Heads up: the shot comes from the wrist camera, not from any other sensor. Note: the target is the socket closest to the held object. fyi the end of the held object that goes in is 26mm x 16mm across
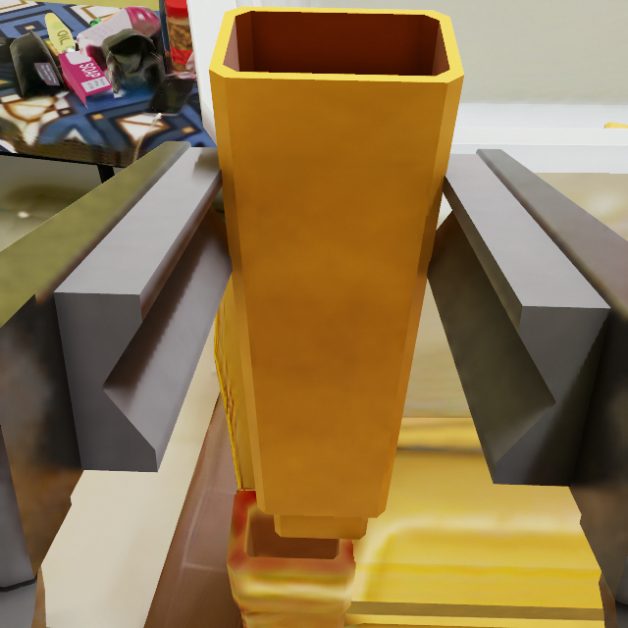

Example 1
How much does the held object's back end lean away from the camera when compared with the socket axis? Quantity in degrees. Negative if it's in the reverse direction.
-1
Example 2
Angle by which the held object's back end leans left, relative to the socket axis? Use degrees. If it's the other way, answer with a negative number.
0
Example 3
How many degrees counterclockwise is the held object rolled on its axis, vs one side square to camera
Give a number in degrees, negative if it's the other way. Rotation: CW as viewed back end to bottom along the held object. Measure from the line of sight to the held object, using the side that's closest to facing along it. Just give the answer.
0
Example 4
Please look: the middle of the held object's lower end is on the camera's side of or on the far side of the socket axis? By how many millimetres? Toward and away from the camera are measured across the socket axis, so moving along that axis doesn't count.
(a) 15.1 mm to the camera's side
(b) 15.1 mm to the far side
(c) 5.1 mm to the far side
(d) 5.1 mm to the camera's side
c
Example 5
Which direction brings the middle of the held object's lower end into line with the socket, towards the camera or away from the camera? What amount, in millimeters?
5.1 mm towards
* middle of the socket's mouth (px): (292, 529)
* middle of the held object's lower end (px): (320, 512)
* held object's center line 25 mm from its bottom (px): (322, 468)
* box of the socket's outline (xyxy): [242, 501, 340, 560]
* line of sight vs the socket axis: 26 degrees
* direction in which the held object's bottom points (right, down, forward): [-0.01, 0.68, 0.73]
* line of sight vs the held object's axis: 27 degrees
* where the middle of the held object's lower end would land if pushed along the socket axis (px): (320, 513)
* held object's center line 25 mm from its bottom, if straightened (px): (322, 466)
